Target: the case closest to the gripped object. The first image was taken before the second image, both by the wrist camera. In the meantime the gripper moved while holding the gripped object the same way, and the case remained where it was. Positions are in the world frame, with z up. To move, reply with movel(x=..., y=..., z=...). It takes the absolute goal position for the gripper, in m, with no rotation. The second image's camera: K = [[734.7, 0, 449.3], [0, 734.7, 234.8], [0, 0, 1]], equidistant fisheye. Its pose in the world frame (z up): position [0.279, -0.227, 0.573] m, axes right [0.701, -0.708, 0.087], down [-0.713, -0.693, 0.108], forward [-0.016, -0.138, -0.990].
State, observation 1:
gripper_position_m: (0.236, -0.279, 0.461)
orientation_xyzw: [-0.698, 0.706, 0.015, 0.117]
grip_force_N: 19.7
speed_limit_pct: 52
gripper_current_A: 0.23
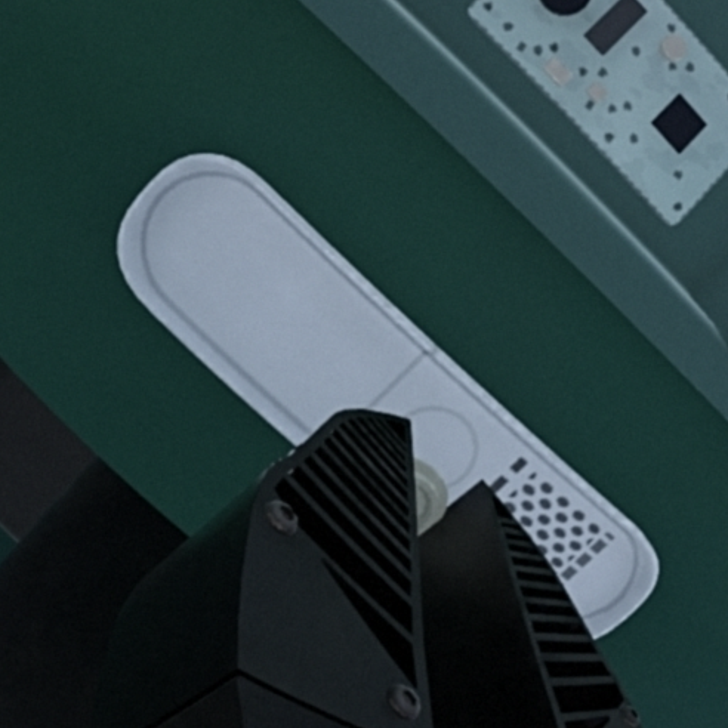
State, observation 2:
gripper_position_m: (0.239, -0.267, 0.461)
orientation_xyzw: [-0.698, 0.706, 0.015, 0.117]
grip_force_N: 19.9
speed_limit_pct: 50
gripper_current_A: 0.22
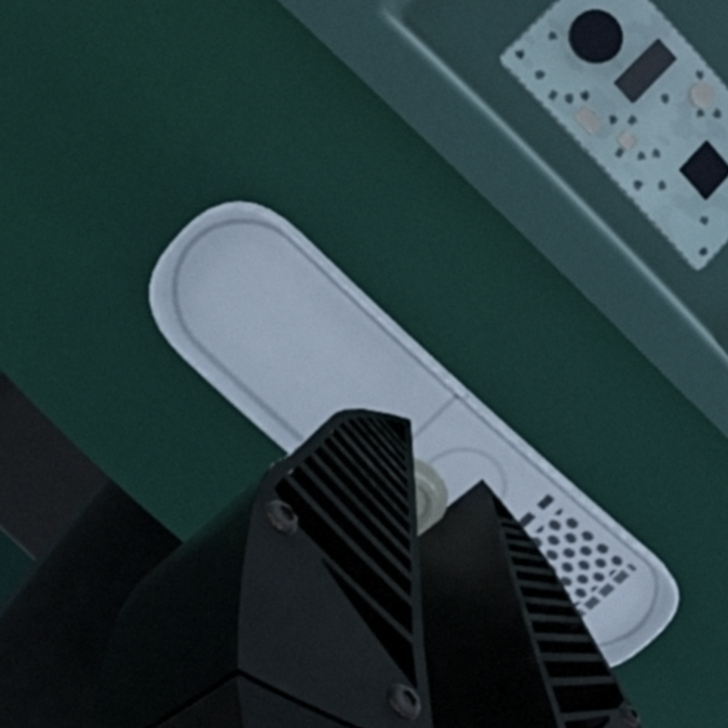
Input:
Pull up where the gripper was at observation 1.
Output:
(0.236, -0.279, 0.461)
